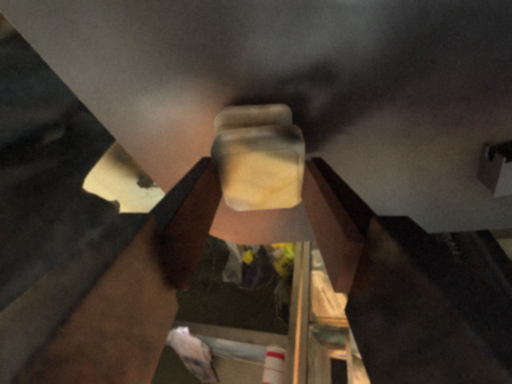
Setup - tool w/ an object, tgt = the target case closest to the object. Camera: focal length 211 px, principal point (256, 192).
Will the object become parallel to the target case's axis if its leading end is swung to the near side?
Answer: Yes
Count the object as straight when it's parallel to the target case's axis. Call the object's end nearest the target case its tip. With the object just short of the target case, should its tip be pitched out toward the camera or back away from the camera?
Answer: Out toward the camera
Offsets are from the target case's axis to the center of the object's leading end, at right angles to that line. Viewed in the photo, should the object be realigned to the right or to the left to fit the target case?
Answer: Left
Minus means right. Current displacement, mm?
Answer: -4.8 mm
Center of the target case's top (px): (252, 153)
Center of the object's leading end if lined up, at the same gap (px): (248, 163)
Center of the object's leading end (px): (260, 163)
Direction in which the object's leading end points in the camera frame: [0.02, -0.68, 0.73]
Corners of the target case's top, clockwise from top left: (212, 122), (284, 120), (286, 180), (227, 178)
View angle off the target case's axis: 36°
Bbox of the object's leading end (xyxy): [211, 120, 301, 195]
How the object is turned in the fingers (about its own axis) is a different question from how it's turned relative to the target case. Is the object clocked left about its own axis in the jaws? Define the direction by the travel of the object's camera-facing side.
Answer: Yes
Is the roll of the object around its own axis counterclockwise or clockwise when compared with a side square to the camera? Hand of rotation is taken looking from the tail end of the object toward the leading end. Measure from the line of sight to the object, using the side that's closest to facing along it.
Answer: Counterclockwise
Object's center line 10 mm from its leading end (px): (260, 178)
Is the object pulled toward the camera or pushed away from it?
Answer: pulled
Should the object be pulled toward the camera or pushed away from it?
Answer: pushed
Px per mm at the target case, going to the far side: 1.8
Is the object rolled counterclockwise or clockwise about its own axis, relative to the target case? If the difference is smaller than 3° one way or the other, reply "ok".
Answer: ok
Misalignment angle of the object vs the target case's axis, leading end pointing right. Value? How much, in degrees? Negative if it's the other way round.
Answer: -9
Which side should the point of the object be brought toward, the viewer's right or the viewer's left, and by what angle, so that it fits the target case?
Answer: The viewer's right, 9°
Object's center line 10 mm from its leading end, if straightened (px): (256, 178)
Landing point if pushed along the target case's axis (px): (263, 153)
